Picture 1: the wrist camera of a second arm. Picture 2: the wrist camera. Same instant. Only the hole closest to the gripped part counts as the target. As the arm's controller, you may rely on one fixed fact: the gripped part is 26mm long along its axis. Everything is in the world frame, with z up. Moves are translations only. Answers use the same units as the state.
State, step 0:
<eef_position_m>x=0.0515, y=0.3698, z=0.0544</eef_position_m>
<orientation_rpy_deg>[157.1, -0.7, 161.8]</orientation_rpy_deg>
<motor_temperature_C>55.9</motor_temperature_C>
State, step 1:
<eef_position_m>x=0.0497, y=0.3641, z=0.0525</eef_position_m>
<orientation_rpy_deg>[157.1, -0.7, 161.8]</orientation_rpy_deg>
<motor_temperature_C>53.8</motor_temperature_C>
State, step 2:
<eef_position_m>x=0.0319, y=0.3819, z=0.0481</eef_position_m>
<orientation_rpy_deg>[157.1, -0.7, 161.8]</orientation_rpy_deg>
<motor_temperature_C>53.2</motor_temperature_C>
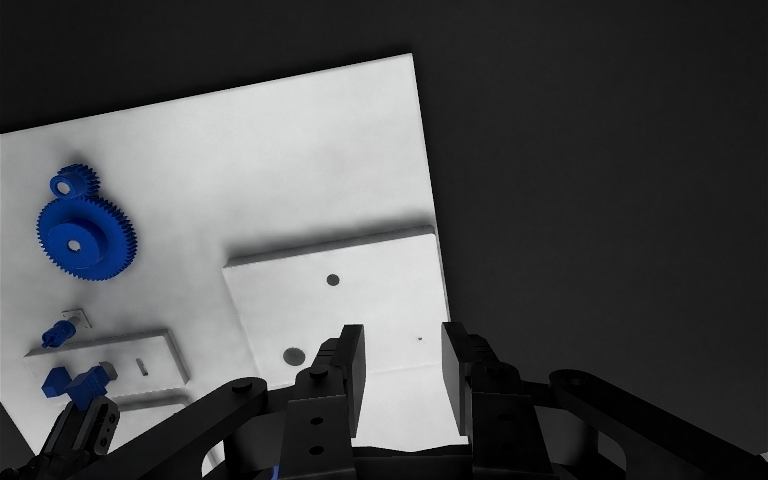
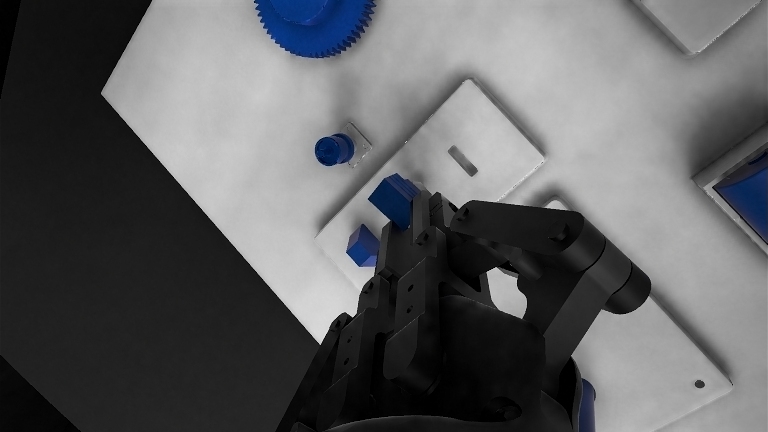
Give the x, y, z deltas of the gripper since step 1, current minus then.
x=-0.0178, y=0.0178, z=-0.0044
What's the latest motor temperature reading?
53.2 C
